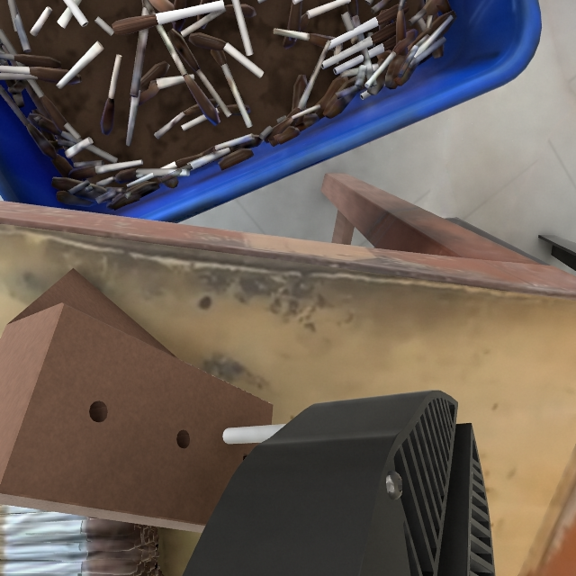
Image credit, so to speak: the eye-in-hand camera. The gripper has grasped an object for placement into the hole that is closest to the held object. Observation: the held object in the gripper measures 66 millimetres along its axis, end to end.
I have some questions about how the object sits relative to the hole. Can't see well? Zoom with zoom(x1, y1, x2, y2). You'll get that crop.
zoom(130, 360, 290, 520)
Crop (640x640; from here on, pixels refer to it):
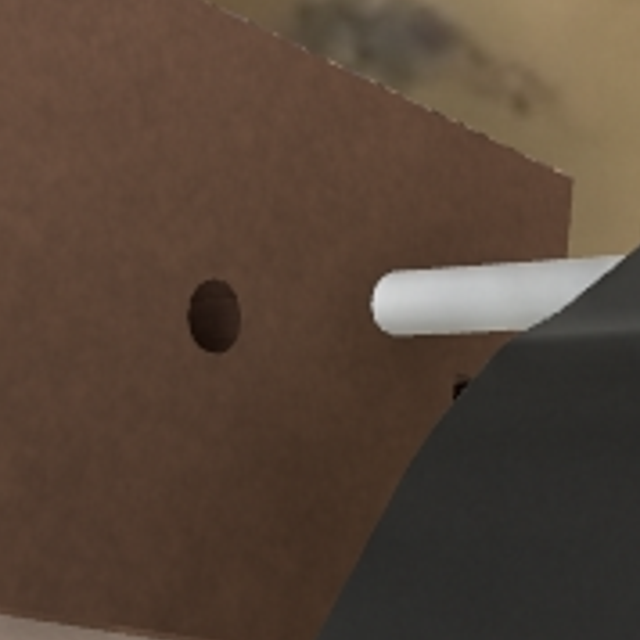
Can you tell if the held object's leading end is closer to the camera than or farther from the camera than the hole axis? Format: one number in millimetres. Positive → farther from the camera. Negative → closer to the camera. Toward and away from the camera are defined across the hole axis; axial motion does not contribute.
-2.8
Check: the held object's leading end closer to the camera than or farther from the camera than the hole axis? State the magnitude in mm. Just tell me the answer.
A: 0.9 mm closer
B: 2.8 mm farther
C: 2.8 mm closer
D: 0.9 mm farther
C
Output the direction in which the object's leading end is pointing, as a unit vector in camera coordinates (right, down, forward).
[-0.80, 0.22, 0.56]
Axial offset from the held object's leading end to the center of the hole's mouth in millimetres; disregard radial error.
22.3 mm
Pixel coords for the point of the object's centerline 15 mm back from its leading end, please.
(542, 294)
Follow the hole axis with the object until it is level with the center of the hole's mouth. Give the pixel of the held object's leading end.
(189, 326)
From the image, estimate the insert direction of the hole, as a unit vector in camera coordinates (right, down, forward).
[-0.82, 0.25, 0.52]
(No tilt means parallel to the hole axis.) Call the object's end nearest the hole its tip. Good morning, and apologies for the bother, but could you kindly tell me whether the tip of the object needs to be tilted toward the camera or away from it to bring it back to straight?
Toward
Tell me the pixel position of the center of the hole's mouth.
(214, 316)
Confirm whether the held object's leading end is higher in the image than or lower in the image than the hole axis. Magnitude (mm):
lower, 0.5 mm
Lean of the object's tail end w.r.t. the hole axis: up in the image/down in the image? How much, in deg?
down, 2 degrees
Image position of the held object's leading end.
(391, 303)
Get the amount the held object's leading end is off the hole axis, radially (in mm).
2.9 mm
